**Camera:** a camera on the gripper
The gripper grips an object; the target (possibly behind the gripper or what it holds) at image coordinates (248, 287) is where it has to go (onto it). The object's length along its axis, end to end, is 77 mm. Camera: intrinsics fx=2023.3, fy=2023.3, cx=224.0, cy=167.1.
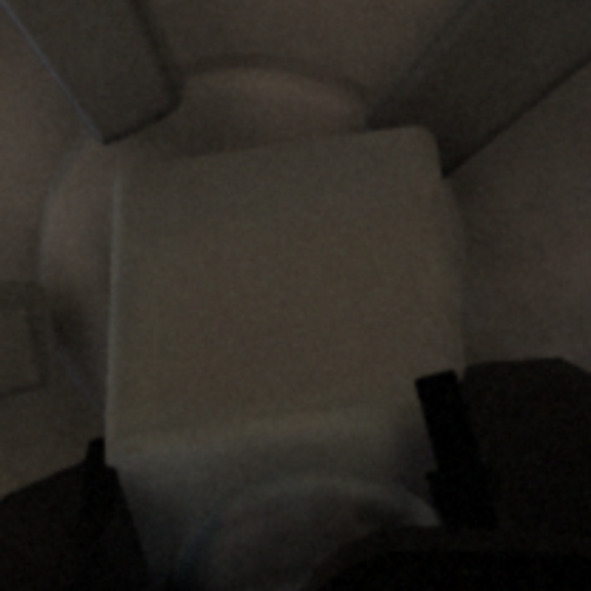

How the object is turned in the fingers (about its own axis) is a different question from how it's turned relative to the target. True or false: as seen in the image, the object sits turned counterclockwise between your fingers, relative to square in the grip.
False
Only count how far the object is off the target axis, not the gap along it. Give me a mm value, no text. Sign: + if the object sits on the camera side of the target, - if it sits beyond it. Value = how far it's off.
4.0
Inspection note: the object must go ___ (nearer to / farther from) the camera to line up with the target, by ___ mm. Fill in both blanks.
Farther from, 4.0 mm
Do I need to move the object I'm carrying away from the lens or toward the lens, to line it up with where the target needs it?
I need to move it away from the lens.
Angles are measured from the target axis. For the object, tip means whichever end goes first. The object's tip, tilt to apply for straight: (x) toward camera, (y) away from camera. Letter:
y
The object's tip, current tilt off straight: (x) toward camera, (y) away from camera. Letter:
x
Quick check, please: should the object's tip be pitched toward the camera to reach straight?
No
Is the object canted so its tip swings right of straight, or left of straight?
Left
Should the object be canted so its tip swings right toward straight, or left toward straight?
Right
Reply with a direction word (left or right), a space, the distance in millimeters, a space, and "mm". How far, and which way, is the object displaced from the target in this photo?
right 5.1 mm
